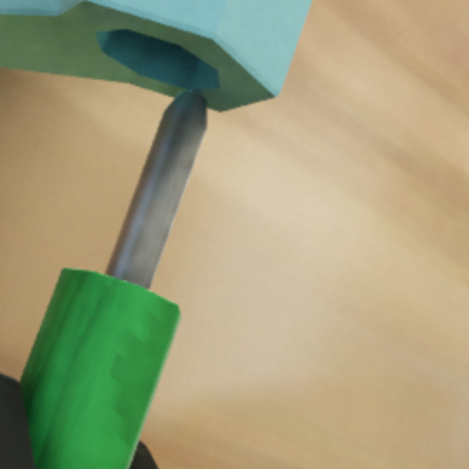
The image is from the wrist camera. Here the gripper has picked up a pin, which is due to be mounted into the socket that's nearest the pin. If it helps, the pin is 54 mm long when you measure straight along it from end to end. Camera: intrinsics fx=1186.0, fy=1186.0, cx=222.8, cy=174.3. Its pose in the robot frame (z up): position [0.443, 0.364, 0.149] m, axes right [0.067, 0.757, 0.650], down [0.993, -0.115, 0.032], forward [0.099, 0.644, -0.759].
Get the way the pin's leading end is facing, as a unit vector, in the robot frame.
[-0.86, 0.52, -0.03]
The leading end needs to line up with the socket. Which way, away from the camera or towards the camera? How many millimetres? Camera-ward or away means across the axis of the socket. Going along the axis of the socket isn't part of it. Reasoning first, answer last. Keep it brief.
Leading end at [194, 95], socket at [158, 60]
Gap along the axis ≈ 0.6 mm
Pushed straight in, it lands at [196, 90]
Its miss has a component of 14.2 px away from the camera
Scale that way ≈ 2.73 px/mm
Offset = 14.2 / 2.73 = 5.2 mm
=> Towards, 5.2 mm
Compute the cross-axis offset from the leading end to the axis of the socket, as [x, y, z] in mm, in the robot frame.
[-3.5, -6.1, 1.4]
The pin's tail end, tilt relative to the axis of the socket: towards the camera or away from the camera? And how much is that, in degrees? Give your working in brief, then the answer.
If it were straight, the pin would be seen about 73° from end-on
It's seen about 71° from end-on
Its tail end leans 73 - 71 = 2° towards the camera, so its leading end points away from the camera
=> Towards, 2 degrees
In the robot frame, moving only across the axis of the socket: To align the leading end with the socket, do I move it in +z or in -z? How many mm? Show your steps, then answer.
Move right ≈ -5.0 mm, along [0.41, 0.71, 0.57]
Move away from the camera ≈ -5.2 mm, along [0.29, 0.49, -0.82]
z: -5.0 × 0.57 + -5.2 × -0.82 = 1.4 mm
=> +z, 1.4 mm
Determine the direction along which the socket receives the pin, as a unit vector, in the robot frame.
[-0.87, 0.50, 0.00]
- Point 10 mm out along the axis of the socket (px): [126, 145]
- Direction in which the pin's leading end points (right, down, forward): [0.32, -0.91, 0.27]
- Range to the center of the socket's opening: 12.8 cm
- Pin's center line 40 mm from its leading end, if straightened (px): [68, 442]
